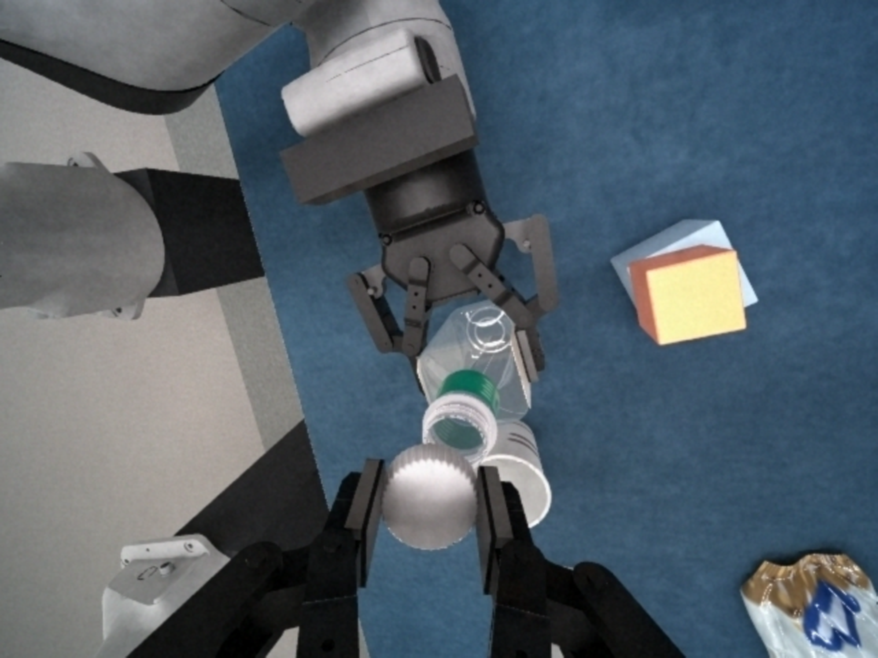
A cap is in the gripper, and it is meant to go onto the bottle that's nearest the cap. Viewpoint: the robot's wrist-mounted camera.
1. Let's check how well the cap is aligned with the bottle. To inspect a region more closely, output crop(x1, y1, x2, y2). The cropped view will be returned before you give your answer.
crop(350, 390, 520, 560)
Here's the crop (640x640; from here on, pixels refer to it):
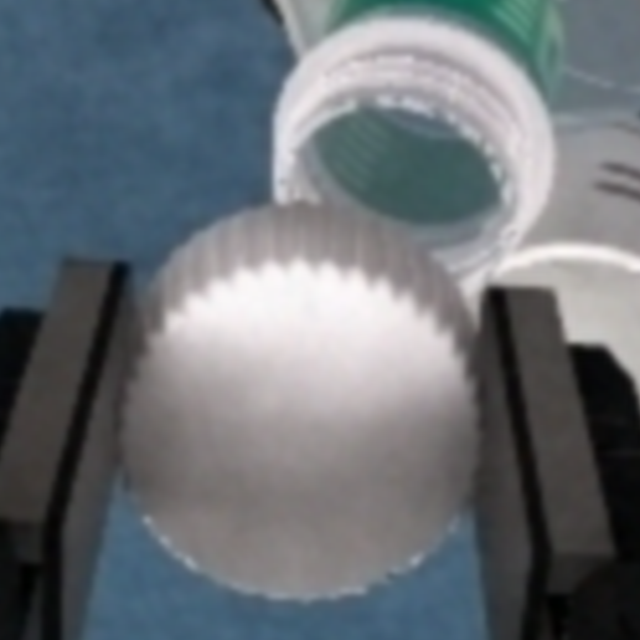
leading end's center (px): (303, 361)
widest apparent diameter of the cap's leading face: 354 px
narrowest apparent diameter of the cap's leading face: 322 px
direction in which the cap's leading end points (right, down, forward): [-0.01, -0.16, 0.99]
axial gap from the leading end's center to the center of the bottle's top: 31.6 mm
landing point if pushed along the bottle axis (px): (362, 201)

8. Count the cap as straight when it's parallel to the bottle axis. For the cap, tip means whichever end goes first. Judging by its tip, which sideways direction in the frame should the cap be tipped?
Right

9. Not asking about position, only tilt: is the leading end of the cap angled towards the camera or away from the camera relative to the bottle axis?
away

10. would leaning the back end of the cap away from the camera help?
yes
